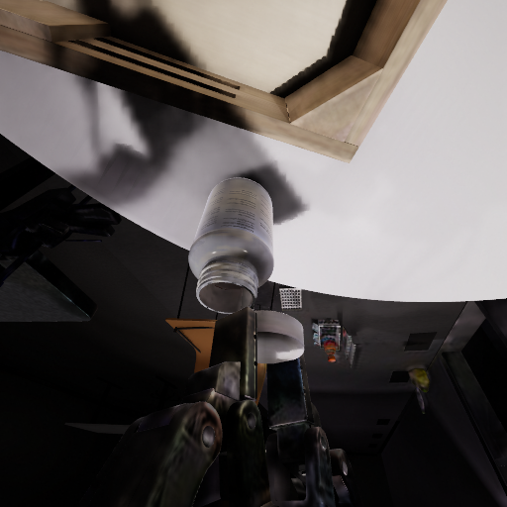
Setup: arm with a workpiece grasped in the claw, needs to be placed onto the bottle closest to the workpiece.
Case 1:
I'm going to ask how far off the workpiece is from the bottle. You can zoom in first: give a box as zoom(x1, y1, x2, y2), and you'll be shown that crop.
zoom(160, 150, 390, 380)
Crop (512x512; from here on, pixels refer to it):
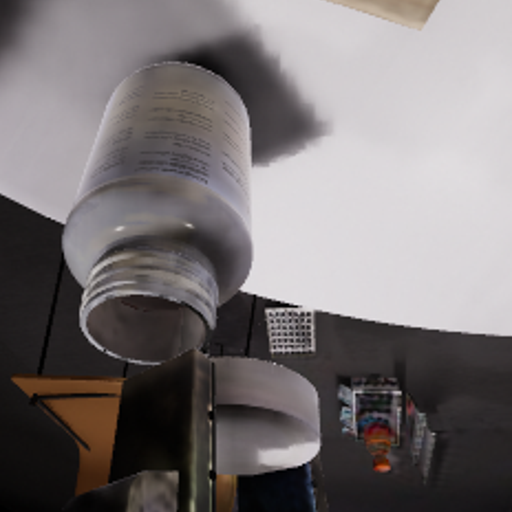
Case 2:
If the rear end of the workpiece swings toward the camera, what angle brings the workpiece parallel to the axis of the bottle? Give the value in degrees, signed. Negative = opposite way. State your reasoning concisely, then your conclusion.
If it were straight, the workpiece would be seen about 64° from end-on
It's seen about 64° from end-on
Its rear end leans 64 - 64 = 0°
So: 0
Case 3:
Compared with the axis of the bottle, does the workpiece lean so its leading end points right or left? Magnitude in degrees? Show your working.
Leading end at (233, 399)
10 mm back along its center line: (232, 440)
If it were straight, that would be at (233, 440)
The difference has a component of 0.7 px left
At about 4.38 px/mm, that's 0.7 / 4.38 = 0.2 mm
Its rear end leans asin(0.2 / 10) = 1° that way, so its leading end points right
So: right, 1 degree
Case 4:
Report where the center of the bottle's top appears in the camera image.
(146, 331)
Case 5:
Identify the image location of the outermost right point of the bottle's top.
(213, 336)
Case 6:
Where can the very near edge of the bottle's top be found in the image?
(145, 290)
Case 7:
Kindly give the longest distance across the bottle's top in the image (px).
133 px
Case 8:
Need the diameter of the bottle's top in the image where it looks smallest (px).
73 px
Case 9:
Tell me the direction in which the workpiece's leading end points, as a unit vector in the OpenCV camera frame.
[0.06, -0.71, 0.70]
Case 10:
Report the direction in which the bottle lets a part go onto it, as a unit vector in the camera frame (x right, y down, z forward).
[0.05, -0.71, 0.70]
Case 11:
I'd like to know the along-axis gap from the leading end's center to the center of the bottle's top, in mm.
16.2 mm
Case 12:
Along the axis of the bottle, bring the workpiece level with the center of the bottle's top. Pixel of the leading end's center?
(234, 341)
